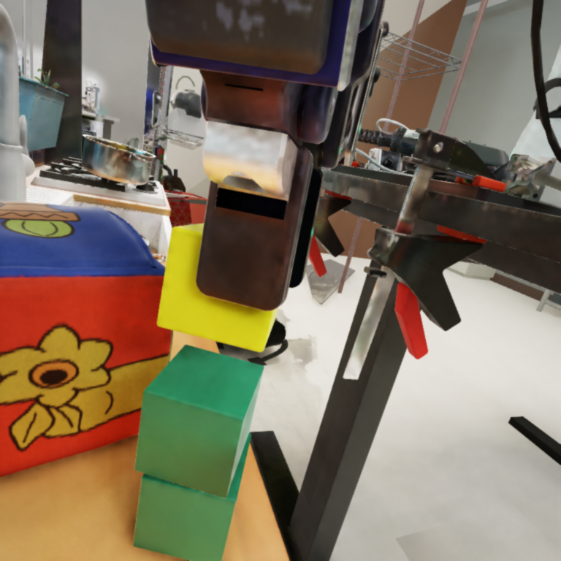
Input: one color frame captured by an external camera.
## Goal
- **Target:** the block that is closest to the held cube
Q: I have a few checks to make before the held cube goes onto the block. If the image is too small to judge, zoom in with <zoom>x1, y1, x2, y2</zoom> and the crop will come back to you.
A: <zoom>70, 220, 320, 470</zoom>
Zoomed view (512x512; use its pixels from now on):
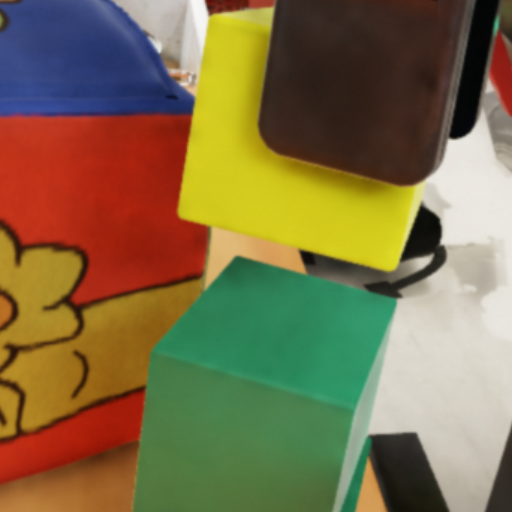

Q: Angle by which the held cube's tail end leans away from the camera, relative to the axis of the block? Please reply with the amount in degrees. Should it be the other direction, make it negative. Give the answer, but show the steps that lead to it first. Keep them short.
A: If it were straight, the held cube would be seen about 64° from end-on
It's seen about 69° from end-on
Its tail end leans 69 - 64 = 5° away from the camera, so its lower end points towards the camera
Final answer: 5

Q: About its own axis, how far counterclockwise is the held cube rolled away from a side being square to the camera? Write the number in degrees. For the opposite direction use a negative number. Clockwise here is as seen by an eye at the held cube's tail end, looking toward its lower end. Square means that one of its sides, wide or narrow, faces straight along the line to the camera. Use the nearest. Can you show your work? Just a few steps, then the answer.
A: Across its lower end, its midline runs from [217, 187] to [408, 236]
Square to the camera, that would run from [211, 193] to [409, 230]
So it's rolled about 11° clockwise
Final answer: -11

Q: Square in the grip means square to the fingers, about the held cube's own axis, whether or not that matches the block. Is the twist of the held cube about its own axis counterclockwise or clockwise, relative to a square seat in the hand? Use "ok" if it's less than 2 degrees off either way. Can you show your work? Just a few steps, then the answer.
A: Across its lower end, its midline runs from [217, 187] to [408, 236]
Square in the fingers, that would run from [222, 184] to [406, 240]
So it's rolled about 6° counterclockwise
Final answer: Counterclockwise

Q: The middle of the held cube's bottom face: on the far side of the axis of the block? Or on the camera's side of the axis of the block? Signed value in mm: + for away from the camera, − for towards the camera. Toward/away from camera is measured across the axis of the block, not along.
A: 0.7

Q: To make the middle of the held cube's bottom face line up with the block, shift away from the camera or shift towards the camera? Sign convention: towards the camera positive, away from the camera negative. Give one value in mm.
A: 0.7

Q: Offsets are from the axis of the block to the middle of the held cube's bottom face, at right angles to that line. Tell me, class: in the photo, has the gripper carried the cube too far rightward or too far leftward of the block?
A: It has carried it too far rightward.
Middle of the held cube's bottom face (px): [312, 212]
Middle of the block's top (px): [287, 319]
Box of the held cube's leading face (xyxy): [173, 163, 420, 276]
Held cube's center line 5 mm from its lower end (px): [319, 180]
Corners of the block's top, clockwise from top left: [236, 251], [399, 298], [355, 409], [147, 347]
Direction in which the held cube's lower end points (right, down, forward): [-0.23, 0.95, 0.21]
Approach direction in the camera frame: [-0.22, 0.93, 0.30]

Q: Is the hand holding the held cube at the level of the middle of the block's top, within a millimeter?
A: No
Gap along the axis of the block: 18.2 mm
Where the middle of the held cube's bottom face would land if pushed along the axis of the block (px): [292, 318]
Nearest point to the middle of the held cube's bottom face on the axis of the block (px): [307, 213]
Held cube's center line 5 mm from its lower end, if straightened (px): [318, 181]
